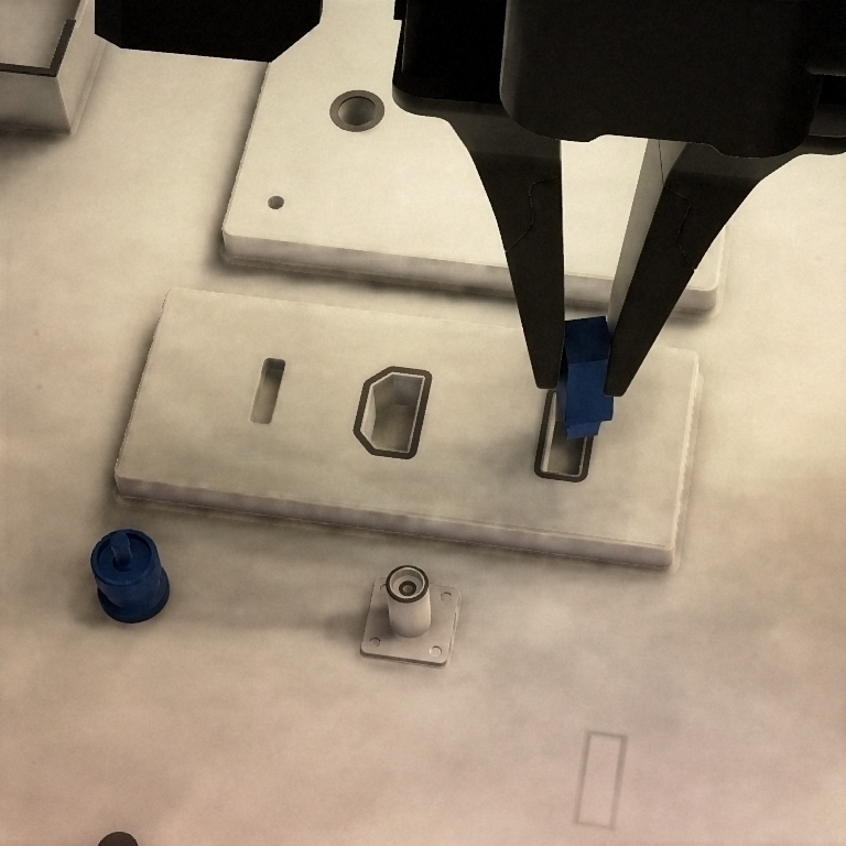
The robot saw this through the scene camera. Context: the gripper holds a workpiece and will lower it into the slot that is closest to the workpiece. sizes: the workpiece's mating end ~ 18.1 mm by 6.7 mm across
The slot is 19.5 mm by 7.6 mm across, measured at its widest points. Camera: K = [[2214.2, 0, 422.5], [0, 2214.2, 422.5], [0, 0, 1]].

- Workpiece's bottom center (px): (573, 397)
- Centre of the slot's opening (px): (567, 433)
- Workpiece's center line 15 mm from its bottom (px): (581, 364)
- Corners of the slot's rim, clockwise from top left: (555, 392), (591, 397), (578, 475), (542, 470)
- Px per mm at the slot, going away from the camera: 4.0
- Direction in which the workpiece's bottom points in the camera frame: [-0.04, 0.43, 0.90]
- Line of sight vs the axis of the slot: 33 deg
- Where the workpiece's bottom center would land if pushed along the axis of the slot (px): (572, 424)
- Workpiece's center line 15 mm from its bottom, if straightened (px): (574, 356)

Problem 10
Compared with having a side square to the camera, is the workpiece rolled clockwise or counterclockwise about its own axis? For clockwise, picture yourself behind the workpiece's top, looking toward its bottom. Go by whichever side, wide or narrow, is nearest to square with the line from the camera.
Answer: Counterclockwise

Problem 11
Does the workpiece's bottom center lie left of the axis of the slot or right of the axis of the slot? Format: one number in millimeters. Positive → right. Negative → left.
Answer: 1

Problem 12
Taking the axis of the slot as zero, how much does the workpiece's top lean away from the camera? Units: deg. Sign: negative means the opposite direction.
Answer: -7

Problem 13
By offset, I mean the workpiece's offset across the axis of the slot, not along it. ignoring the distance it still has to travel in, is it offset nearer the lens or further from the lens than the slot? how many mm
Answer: further from the lens, 2 mm

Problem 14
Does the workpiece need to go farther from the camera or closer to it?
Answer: Closer to the camera, by 2 mm.

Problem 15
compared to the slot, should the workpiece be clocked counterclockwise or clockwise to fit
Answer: clockwise
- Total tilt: 9 deg
